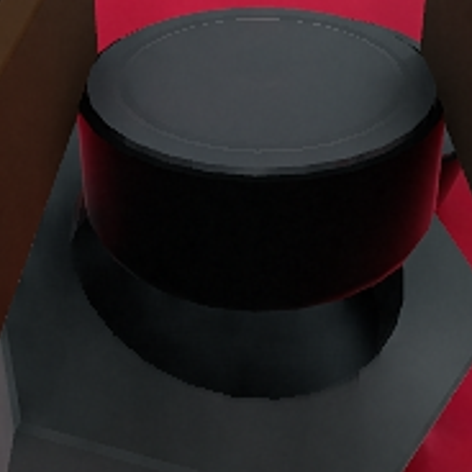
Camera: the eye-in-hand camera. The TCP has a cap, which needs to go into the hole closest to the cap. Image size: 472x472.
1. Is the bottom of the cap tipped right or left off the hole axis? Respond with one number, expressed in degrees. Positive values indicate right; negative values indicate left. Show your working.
Bottom at (261, 195)
10 mm back along its center line: (262, 109)
If it were straight, that would be at (287, 123)
The difference has a component of 28.7 px left
At about 10.42 px/mm, that's 28.7 / 10.42 = 2.8 mm
Its upper end leans asin(2.8 / 10) = 16° that way, so its bottom points right
=> +16

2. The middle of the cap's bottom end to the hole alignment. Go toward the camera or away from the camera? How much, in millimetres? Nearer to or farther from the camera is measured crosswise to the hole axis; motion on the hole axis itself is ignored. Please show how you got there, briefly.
Bottom at (261, 195), hole at (243, 237)
Gap along the axis ≈ 6.2 mm
Pushed straight in, it lands at (246, 236)
Its miss has a component of 2.5 px away from the camera
Scale that way ≈ 7.24 px/mm
Offset = 2.5 / 7.24 = 0.3 mm
=> Toward, 0.3 mm

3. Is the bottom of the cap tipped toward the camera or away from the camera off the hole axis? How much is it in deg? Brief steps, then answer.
If it were straight, the cap would be seen about 46° from end-on
It's seen about 55° from end-on
Its upper end leans 55 - 46 = 9° away from the camera, so its bottom points toward the camera
=> Toward, 9°

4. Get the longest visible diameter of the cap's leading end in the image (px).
342 px

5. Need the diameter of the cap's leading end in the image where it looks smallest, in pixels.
204 px

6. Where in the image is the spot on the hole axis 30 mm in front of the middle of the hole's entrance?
(325, 7)

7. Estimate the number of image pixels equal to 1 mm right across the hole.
9.5

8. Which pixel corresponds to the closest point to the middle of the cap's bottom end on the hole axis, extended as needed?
(257, 197)
